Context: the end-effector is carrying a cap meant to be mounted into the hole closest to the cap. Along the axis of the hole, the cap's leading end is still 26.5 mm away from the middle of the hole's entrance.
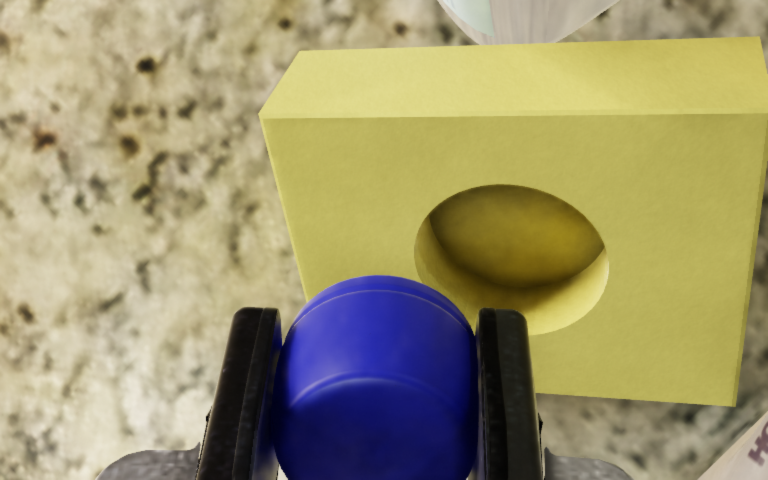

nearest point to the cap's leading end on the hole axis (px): x=488, y=371

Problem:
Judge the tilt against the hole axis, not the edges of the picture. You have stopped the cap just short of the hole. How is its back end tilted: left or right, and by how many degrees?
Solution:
Right, 9°

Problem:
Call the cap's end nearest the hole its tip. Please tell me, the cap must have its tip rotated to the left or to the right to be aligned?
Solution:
To the right.
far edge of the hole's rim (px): x=488, y=331
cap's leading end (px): x=382, y=348
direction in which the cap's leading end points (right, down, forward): [0.05, -0.51, 0.86]
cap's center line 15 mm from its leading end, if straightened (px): x=358, y=421
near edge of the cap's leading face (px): x=396, y=271
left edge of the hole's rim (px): x=415, y=240
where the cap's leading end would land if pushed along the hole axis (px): x=415, y=246
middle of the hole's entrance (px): x=508, y=264
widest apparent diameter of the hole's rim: 196 px
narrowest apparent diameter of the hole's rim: 149 px

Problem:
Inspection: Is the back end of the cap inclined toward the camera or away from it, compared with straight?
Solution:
The back end is inclined 9° toward the camera.

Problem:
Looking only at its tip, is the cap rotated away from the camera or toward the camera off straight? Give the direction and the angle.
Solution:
Away from the camera, 9°
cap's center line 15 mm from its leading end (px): x=377, y=413
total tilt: 13°
